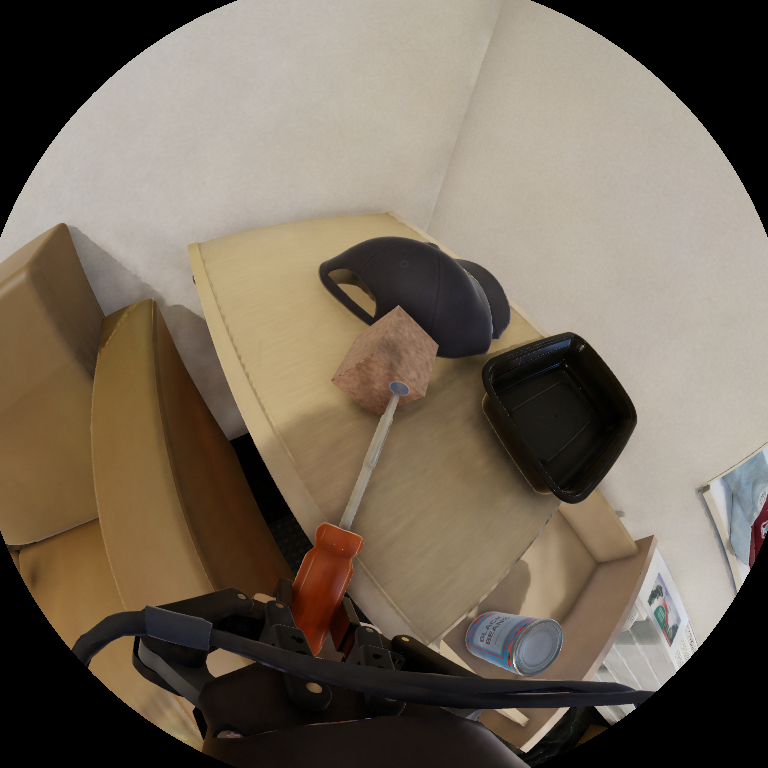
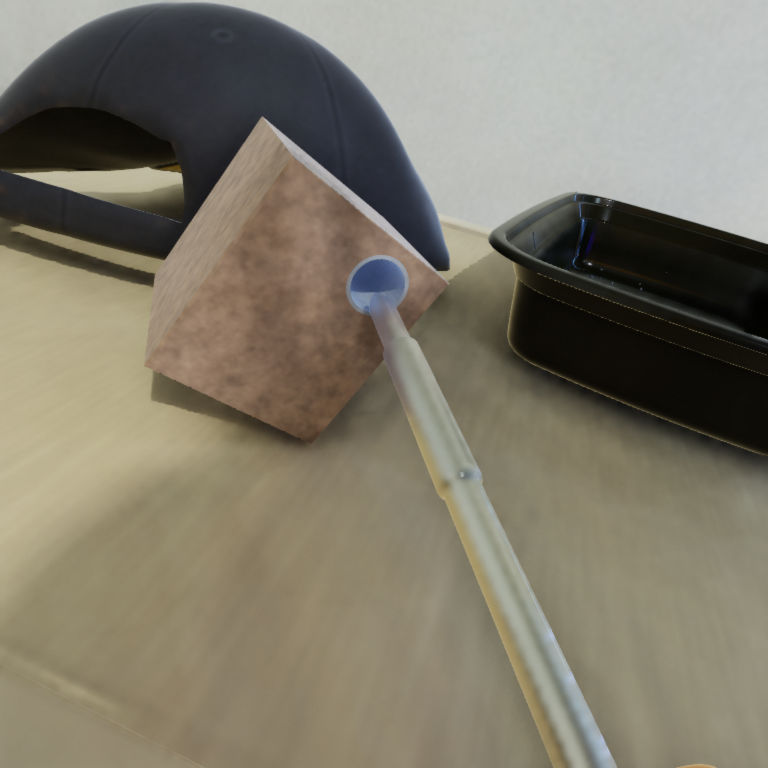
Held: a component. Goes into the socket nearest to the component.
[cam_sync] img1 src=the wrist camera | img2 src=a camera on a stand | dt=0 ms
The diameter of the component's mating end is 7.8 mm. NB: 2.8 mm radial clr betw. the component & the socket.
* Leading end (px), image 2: [375, 294]
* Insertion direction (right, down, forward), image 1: [0.30, -0.73, 0.61]
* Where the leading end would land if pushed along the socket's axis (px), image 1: [398, 389]
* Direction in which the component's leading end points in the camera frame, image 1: [0.34, -0.81, 0.48]

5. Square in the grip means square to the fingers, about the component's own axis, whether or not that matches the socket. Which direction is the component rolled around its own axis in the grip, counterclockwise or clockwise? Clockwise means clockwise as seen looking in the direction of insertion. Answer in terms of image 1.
Clockwise
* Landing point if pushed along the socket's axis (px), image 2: [374, 293]

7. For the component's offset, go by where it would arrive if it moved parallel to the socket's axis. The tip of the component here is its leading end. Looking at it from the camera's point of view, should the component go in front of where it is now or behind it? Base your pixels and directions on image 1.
front

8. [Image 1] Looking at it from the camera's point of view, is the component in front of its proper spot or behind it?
behind
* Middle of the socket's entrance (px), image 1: [399, 388]

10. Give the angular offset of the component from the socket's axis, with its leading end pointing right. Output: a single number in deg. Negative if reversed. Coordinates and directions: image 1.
1

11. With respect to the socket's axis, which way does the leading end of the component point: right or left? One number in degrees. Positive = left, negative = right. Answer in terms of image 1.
-1
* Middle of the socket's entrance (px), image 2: [378, 286]

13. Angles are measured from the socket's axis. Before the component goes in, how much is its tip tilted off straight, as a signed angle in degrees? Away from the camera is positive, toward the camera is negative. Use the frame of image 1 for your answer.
-9°
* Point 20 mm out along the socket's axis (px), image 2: [405, 324]

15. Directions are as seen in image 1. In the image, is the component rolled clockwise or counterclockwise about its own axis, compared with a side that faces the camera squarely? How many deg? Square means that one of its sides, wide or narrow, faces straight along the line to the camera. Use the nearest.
Unclear from this view: somewhere between 48° clockwise and 14° clockwise. I'd look again from closer, or from another side.
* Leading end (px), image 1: [397, 390]
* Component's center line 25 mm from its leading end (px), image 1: [385, 421]
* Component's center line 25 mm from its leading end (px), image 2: [405, 361]
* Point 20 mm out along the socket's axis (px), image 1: [390, 411]

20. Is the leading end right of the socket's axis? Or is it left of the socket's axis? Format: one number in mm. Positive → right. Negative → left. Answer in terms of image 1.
-0.5
